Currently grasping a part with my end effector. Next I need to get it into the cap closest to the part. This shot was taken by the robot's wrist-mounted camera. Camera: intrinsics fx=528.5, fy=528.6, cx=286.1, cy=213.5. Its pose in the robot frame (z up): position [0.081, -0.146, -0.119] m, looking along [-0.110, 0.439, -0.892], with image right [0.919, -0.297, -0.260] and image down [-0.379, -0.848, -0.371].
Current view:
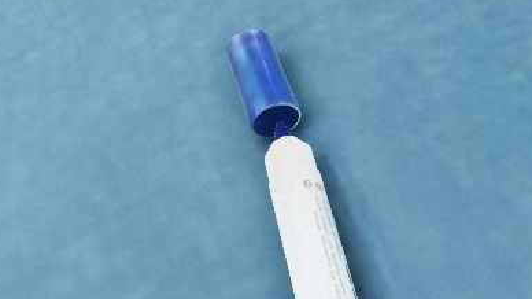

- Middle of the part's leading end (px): (279, 123)
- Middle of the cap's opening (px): (276, 121)
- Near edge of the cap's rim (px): (270, 107)
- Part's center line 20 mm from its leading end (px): (294, 180)
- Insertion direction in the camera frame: [-0.29, -0.85, 0.44]
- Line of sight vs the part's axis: 51°
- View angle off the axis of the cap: 54°
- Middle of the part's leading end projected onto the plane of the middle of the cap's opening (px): (278, 120)
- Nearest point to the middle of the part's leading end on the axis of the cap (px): (276, 124)
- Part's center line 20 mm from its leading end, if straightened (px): (300, 180)
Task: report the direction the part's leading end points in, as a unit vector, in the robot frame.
[0.07, 1.00, -0.06]
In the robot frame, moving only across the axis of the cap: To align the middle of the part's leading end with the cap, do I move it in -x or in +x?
-x
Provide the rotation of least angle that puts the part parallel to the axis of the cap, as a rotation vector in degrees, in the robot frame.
[4, 0, 4]
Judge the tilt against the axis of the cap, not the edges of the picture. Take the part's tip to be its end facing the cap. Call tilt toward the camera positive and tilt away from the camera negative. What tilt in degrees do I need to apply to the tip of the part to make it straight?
+3°
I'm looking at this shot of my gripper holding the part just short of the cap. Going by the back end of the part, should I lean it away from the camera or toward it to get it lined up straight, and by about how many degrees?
Away from the camera, 3°
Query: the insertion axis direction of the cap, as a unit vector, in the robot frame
[0.00, 1.00, 0.00]
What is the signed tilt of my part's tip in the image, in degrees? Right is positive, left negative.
4°
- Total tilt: 6°
